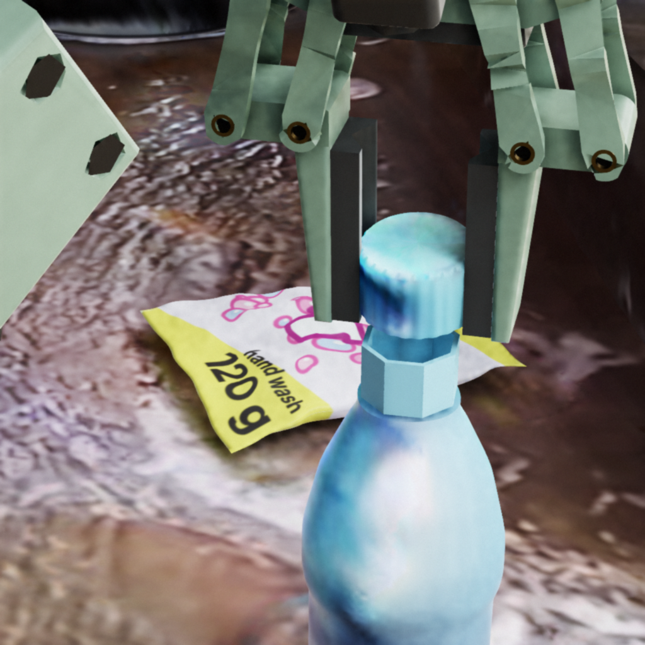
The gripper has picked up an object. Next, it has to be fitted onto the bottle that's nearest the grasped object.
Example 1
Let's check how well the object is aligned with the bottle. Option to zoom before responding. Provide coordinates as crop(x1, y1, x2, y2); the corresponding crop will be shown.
crop(320, 210, 510, 400)
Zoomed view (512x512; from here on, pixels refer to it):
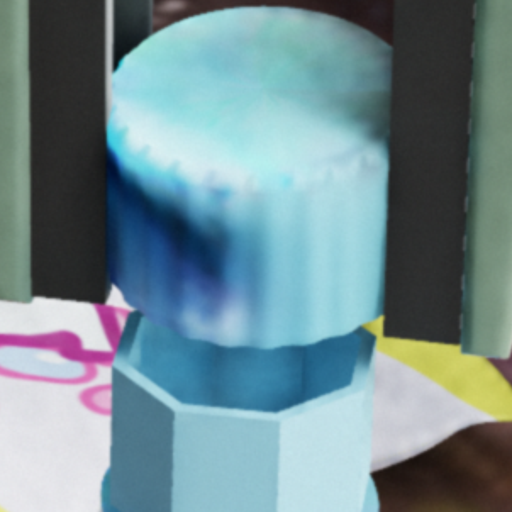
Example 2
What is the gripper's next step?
Tilt the object's rear end 7° farther from the camera, pivoting on its bottom. Move the object 0.0014 m left and 0.0082 m closer to the camera. Then push it straight on.
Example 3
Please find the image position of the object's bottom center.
[262, 252]
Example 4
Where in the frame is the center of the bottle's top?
[244, 350]
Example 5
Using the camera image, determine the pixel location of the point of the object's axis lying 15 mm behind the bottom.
[261, 128]
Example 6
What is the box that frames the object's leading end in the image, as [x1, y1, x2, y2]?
[101, 159, 423, 350]
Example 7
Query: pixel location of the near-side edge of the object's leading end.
[259, 350]
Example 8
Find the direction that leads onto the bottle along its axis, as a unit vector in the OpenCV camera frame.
[0.00, 0.86, 0.51]
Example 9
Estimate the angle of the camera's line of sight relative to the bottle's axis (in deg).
59°
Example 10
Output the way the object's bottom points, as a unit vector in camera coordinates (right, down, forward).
[0.04, 0.80, 0.60]
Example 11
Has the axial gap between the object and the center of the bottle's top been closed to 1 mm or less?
no
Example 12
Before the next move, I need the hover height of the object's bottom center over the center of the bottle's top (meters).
0.0064 m
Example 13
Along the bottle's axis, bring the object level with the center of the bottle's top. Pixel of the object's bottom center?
[260, 308]
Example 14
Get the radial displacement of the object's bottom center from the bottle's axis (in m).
0.0083 m
